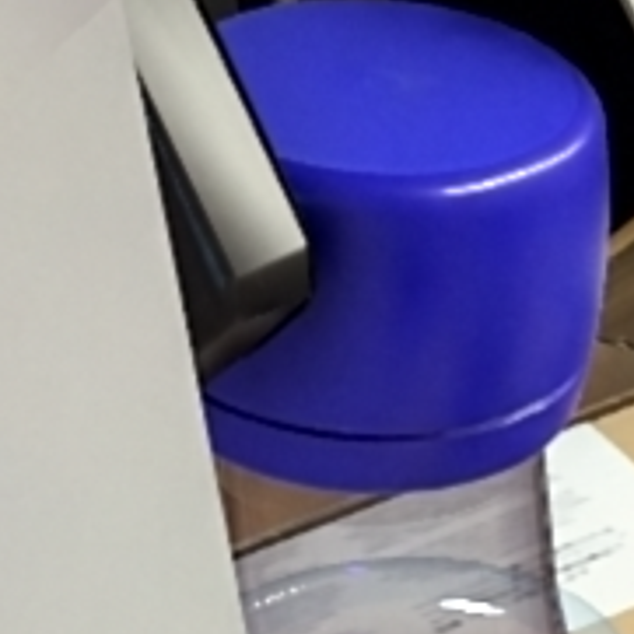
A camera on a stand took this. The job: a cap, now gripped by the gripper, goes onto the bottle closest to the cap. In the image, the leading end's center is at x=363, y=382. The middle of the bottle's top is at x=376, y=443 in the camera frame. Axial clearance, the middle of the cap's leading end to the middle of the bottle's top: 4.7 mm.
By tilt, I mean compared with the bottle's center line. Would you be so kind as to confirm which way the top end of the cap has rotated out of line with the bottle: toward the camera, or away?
Toward
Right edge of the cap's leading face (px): x=581, y=388
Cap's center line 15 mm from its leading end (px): x=374, y=179
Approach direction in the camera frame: [0.03, 0.86, 0.52]
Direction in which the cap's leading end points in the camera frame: [-0.08, 0.82, 0.57]
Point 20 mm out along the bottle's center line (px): x=356, y=166
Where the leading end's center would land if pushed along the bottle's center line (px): x=367, y=444
